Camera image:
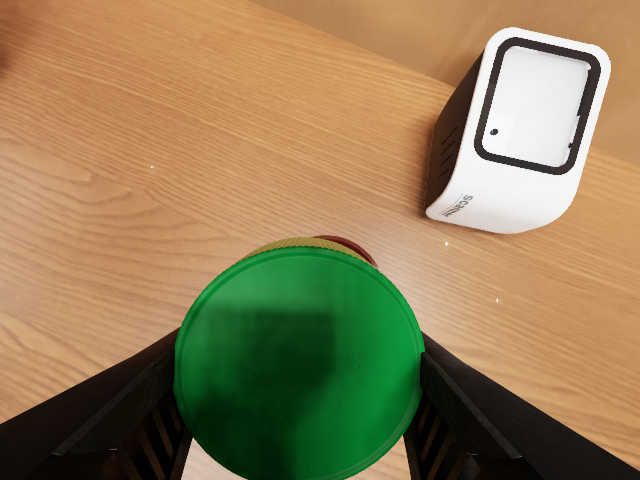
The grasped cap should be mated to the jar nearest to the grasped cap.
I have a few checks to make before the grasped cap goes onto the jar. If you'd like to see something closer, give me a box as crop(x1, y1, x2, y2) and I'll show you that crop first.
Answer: crop(130, 120, 490, 480)
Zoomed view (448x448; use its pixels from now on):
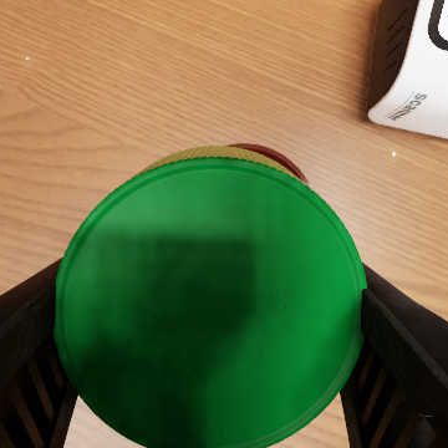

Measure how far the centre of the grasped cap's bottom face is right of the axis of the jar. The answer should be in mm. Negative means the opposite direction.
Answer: -11

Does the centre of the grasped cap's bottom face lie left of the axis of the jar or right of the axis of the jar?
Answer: Left

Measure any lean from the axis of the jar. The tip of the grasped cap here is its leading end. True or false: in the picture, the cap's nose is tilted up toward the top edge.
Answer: True

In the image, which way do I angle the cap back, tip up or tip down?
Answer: Tip down

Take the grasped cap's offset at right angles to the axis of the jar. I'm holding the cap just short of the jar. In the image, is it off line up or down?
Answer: down
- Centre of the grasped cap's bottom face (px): (216, 262)
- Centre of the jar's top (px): (245, 215)
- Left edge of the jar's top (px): (168, 215)
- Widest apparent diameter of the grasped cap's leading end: 236 px
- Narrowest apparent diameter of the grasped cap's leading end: 226 px
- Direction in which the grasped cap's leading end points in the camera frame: [-0.05, -0.08, 1.00]

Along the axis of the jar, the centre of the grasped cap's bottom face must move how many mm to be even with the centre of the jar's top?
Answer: Hard to tell when looking along the axis: probably 25 to 38 mm. A side view would settle it.
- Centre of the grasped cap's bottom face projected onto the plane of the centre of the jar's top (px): (216, 254)
